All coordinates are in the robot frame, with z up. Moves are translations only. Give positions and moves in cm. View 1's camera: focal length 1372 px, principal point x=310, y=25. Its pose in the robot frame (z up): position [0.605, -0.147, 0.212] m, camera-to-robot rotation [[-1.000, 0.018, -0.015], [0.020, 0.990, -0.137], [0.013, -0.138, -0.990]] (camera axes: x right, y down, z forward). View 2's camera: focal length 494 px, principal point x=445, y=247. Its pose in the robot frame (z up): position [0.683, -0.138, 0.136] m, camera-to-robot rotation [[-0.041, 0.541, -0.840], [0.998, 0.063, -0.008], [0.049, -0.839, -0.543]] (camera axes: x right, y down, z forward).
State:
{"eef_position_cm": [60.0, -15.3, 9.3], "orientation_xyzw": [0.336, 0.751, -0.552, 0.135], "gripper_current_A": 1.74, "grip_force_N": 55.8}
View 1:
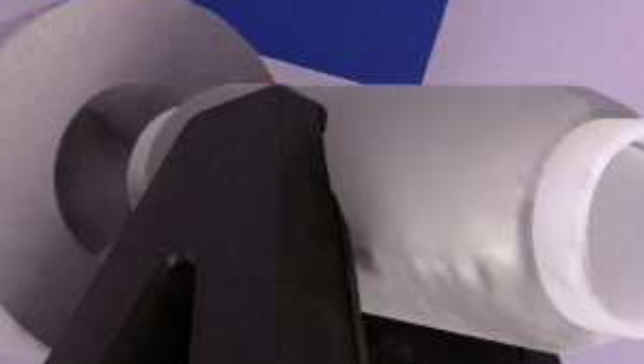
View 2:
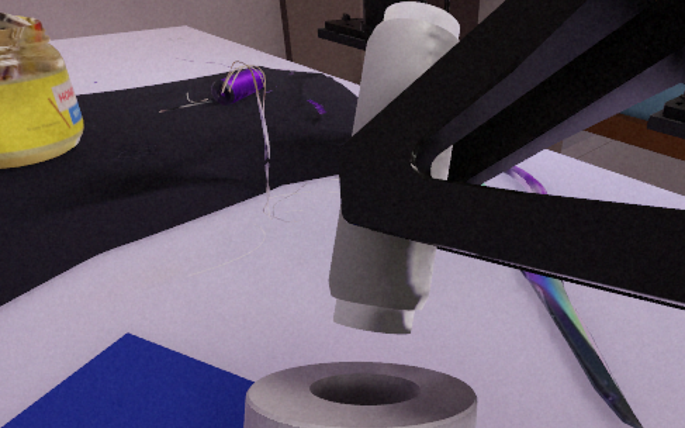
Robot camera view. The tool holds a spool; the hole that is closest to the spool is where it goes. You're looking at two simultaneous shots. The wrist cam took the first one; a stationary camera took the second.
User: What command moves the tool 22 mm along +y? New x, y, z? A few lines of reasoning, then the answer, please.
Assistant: Now at [60.0, -15.3, 9.3]
Move by [0.0, 2.2, 0.0]
x: 60.0 + 0.0 = 60.0
y: -15.3 + 2.2 = -13.1
z: 9.3 + 0.0 = 9.3
Final answer: [60.0, -13.1, 9.3]
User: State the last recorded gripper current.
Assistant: 1.74 A
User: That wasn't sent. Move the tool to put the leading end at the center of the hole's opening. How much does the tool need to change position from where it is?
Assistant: [0.6, 0.0, -1.0]
